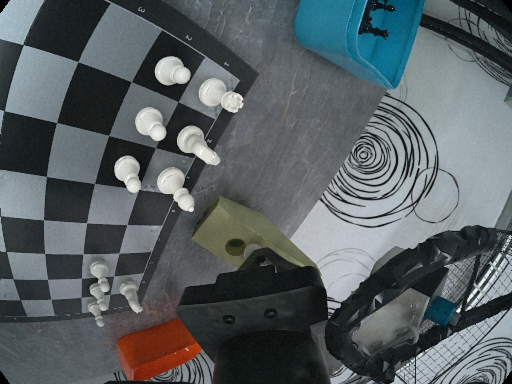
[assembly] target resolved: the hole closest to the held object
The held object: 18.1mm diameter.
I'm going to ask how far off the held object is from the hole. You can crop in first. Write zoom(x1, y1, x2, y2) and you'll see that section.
zoom(210, 210, 310, 310)
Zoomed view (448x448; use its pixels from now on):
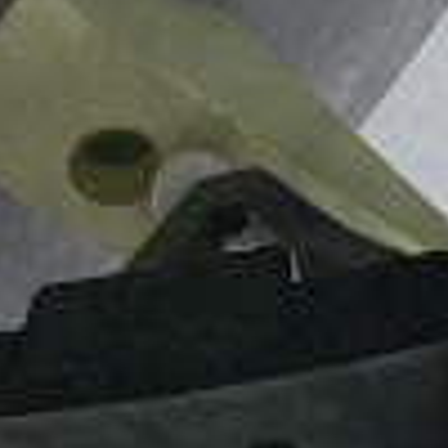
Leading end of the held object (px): (186, 187)
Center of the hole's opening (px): (115, 168)
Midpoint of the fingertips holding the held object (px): (244, 219)
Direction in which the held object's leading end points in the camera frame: [-0.50, -0.12, 0.86]
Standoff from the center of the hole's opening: 6.4 mm
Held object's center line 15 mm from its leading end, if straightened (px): (191, 228)
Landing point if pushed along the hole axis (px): (184, 171)
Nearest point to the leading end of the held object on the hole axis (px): (115, 184)

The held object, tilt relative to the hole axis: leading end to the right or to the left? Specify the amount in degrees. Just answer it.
Left, 25 degrees

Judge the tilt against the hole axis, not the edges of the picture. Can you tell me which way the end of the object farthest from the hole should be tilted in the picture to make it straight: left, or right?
Left

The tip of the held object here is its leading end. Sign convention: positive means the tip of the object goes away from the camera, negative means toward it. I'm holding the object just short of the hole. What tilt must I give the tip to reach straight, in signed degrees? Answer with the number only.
-10

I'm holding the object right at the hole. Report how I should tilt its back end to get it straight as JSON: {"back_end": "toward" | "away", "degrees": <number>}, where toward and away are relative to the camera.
{"back_end": "away", "degrees": 10}
